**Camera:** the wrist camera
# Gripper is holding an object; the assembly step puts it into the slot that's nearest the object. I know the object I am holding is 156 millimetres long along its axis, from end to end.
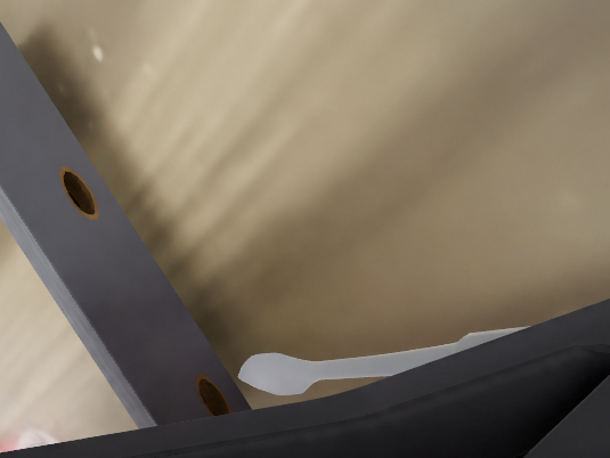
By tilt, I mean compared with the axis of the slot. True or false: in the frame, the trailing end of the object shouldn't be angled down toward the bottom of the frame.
False

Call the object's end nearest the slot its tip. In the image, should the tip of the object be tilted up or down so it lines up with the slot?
up

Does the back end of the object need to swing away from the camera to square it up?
No

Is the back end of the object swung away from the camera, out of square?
Yes

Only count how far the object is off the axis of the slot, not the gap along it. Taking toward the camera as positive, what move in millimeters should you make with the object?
-4 mm

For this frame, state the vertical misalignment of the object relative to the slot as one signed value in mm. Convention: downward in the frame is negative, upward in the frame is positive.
+4 mm
